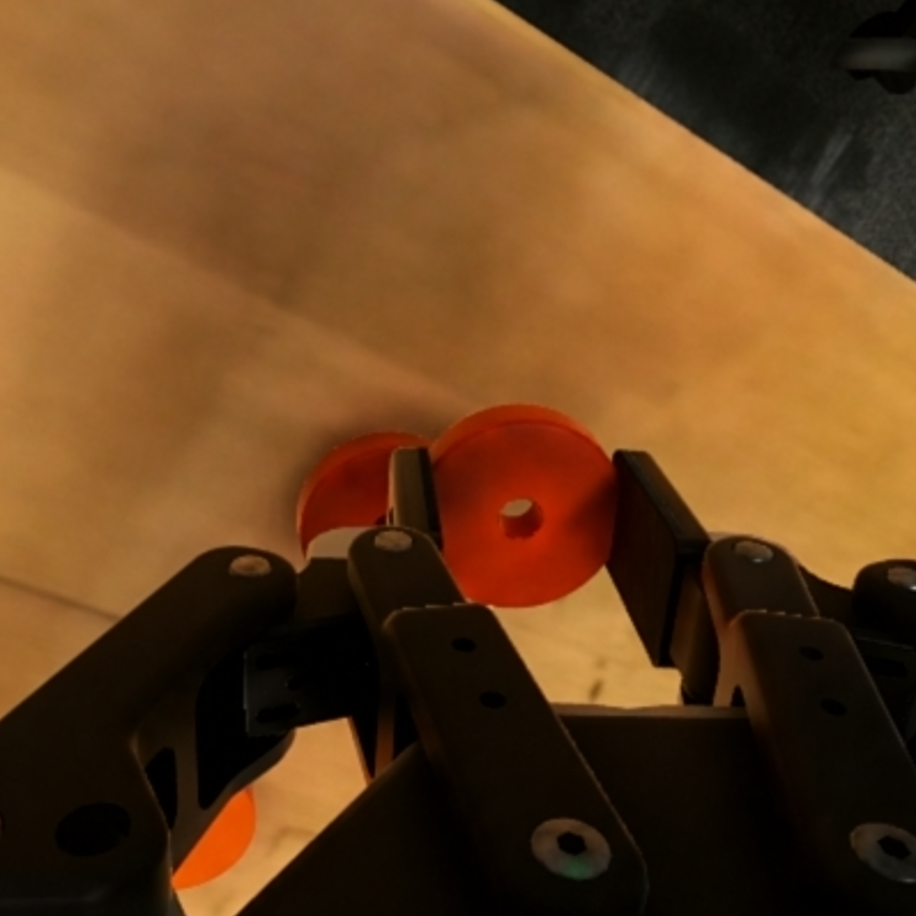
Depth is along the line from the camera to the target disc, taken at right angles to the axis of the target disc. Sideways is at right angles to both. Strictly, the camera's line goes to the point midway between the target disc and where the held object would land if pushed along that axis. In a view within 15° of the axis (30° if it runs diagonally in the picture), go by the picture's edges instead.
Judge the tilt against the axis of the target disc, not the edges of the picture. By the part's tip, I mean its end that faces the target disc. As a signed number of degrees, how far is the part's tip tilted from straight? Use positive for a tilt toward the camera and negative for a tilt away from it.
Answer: -5°
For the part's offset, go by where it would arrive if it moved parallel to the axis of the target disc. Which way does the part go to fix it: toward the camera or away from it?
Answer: Away from the camera, 5.3 mm.
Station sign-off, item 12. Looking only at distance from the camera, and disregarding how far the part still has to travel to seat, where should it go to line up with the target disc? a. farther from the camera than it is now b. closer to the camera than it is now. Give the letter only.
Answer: a
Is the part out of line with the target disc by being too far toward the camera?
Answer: Yes
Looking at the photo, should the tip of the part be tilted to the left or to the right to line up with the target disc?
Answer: To the left.
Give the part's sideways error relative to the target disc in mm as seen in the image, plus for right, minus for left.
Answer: +24.0 mm
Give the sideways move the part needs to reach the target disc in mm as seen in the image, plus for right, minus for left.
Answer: -24.0 mm
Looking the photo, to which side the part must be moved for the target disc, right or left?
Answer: Left
